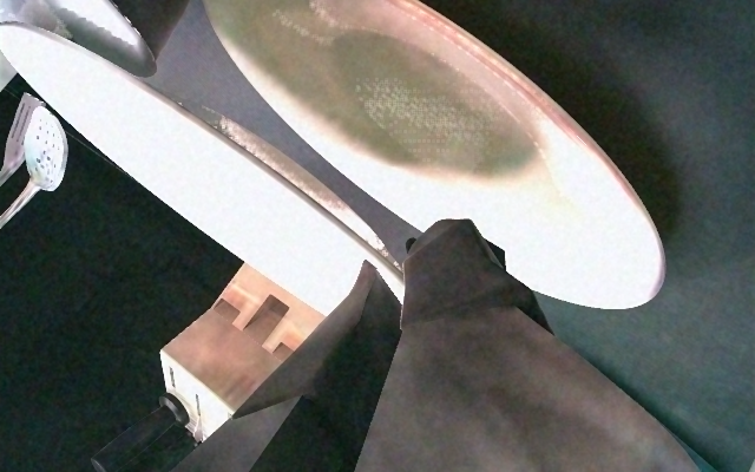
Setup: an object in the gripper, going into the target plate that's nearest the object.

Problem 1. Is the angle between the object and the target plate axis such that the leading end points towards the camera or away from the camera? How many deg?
away, 3°

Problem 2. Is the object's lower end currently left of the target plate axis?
yes

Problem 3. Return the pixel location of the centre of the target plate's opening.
[413, 156]

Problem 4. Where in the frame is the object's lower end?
[278, 190]

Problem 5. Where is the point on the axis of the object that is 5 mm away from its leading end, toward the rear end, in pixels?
[261, 212]

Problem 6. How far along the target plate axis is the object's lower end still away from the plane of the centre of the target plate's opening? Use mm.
20.5 mm

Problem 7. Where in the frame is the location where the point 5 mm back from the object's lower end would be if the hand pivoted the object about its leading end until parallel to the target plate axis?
[261, 212]

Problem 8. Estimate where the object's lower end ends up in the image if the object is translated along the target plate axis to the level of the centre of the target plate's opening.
[345, 103]

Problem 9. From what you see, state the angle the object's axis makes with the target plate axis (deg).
3°
